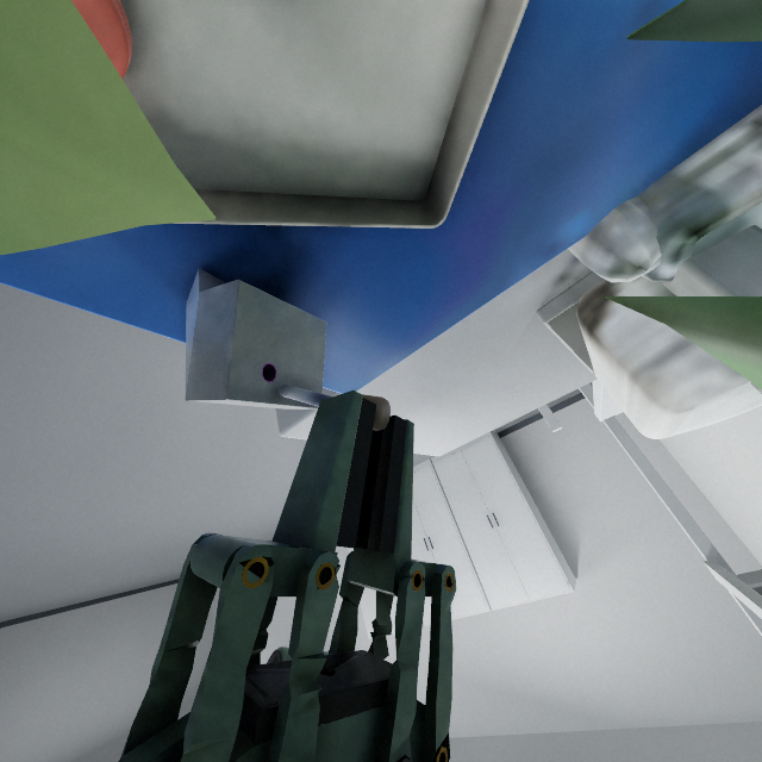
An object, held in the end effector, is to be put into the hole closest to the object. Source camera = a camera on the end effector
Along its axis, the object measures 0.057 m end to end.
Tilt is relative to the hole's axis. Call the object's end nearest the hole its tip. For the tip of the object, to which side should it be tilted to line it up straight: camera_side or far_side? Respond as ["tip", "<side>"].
["tip", "far_side"]

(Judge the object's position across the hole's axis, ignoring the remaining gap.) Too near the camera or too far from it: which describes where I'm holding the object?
Too far from it.

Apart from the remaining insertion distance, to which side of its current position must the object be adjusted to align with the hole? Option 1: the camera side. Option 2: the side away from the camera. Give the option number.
1

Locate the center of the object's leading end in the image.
(282, 390)

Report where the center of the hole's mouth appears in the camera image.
(269, 372)

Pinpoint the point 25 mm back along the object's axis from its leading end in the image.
(323, 399)

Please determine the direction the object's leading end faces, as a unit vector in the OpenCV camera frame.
[-0.89, -0.15, 0.43]

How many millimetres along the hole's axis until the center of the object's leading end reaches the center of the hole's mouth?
1.0 mm

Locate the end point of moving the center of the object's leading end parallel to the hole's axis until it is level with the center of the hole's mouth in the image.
(281, 390)

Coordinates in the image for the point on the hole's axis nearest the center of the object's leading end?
(270, 372)
